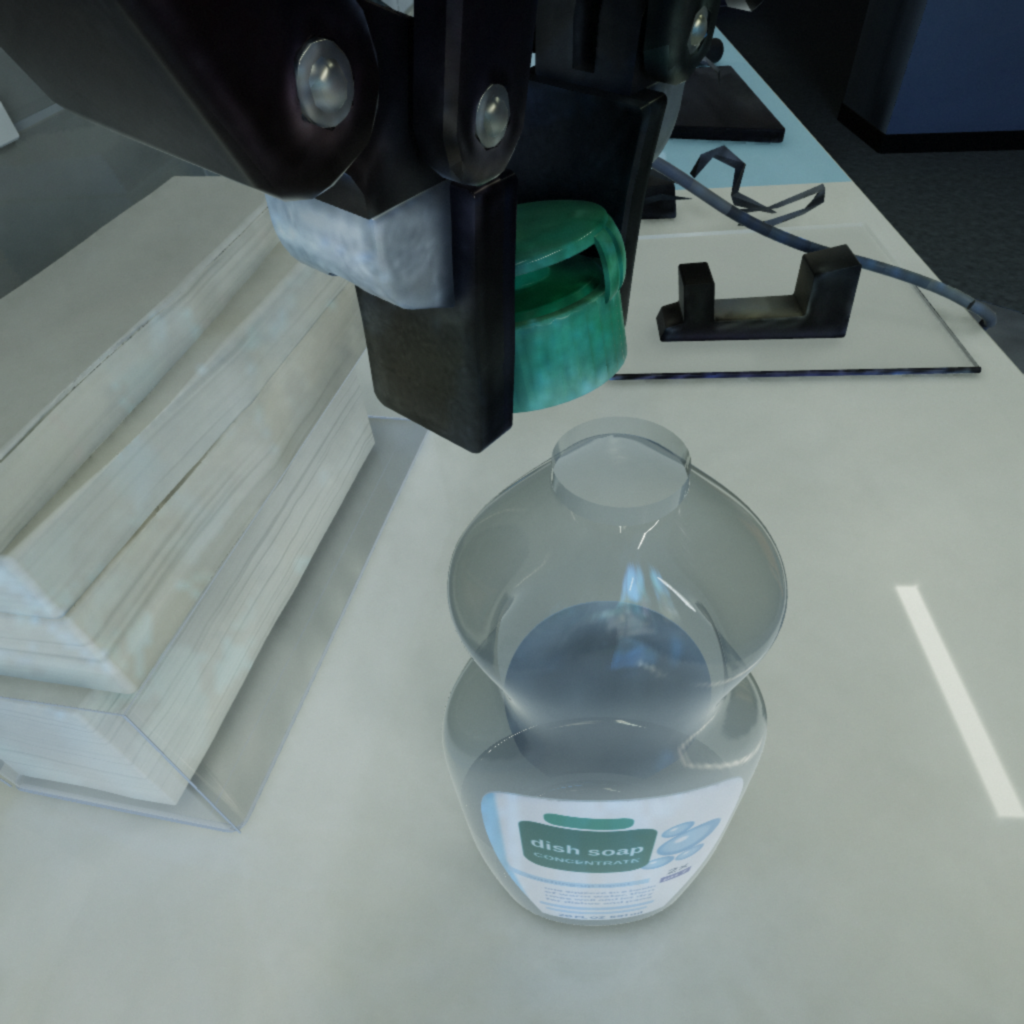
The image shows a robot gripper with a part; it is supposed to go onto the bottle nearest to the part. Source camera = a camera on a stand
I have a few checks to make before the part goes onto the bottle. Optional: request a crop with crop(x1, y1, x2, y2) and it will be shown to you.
crop(260, 130, 750, 620)
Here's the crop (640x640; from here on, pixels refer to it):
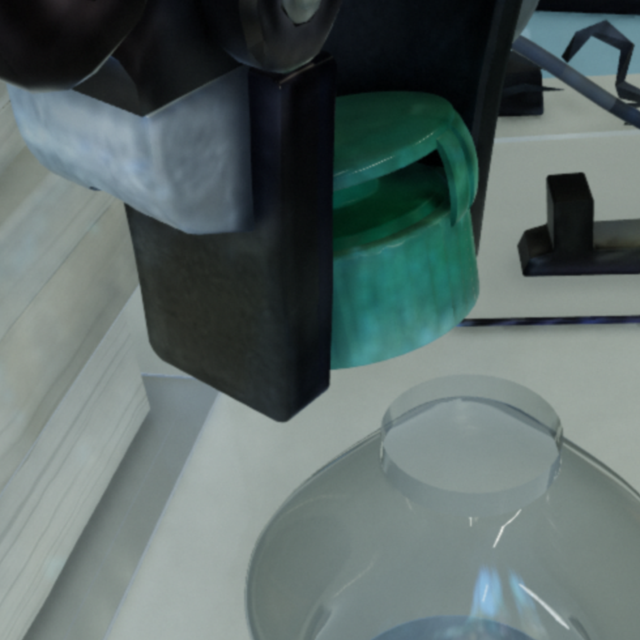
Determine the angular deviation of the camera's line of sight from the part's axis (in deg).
65
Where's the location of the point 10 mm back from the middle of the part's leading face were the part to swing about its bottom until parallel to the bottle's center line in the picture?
[354, 231]
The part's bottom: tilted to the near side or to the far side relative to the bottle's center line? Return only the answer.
near side
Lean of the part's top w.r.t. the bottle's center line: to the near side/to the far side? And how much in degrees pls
6 degrees to the far side
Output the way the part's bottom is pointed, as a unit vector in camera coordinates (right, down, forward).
[0.21, 0.77, 0.61]
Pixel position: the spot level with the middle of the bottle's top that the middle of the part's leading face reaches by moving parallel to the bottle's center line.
[363, 424]
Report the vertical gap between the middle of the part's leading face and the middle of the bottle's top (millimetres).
18.9
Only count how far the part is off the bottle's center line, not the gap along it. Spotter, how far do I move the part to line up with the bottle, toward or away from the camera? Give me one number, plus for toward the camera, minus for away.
+5.9 mm
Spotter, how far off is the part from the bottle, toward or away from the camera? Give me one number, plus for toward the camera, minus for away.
-5.9 mm
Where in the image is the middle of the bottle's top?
[469, 453]
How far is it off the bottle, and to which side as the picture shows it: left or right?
14.3 mm to the left
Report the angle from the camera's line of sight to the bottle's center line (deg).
48
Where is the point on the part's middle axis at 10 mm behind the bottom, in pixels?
[341, 228]
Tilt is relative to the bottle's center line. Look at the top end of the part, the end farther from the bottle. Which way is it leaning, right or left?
Left
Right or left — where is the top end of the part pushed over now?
It is pushed over to the left.
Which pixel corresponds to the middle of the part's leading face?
[357, 307]
